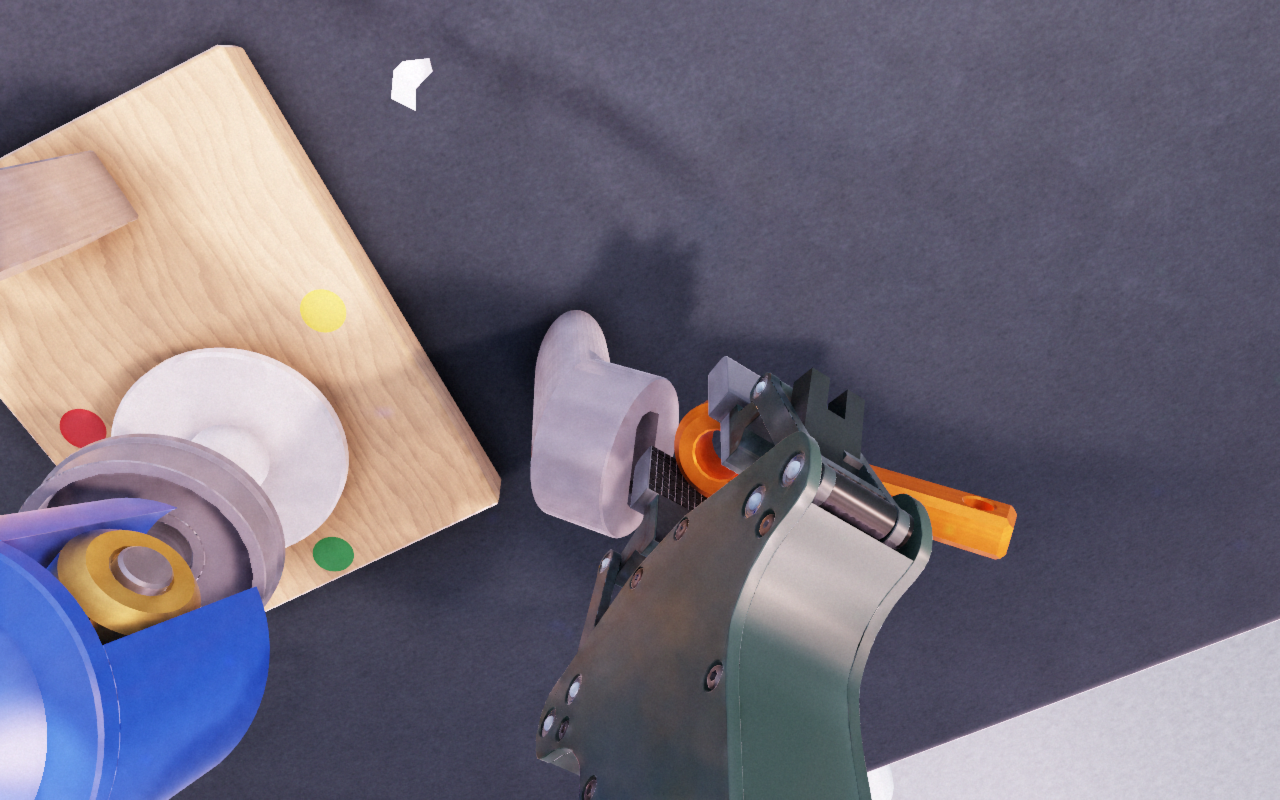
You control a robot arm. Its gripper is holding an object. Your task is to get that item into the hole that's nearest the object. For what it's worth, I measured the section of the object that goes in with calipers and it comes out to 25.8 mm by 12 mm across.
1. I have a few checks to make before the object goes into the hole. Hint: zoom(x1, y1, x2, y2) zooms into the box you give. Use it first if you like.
zoom(460, 160, 1050, 750)
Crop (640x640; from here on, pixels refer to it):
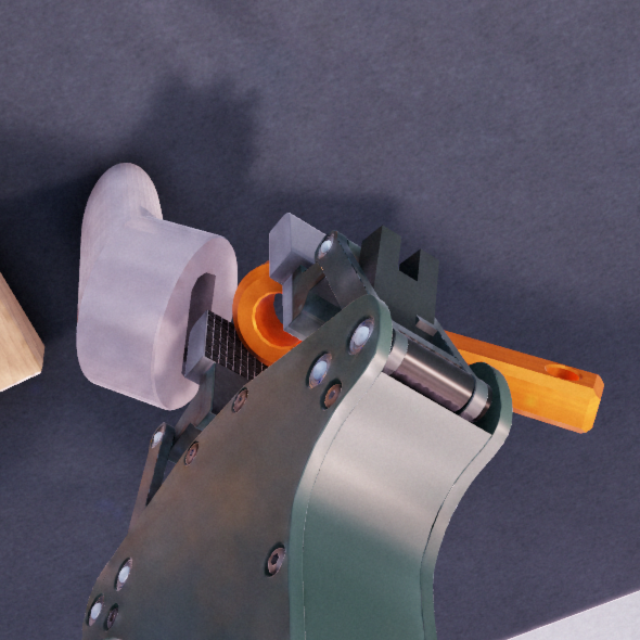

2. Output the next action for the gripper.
Move the object 9 mm toward the bottom of the picture and 5 mm away from the viewer. Then push it straight in.

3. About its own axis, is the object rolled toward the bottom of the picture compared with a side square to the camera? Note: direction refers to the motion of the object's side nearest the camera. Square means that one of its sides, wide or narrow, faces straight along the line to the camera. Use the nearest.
Yes

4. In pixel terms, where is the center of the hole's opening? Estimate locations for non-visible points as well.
(198, 323)

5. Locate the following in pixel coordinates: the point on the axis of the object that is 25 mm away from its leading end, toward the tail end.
(338, 327)

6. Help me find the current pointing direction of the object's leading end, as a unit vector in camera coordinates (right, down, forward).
[-0.88, -0.25, 0.41]

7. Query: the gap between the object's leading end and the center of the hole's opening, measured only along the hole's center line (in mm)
10

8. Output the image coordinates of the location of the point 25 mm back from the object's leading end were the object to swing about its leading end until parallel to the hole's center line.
(338, 328)

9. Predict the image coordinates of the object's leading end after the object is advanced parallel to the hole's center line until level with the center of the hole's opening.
(202, 287)
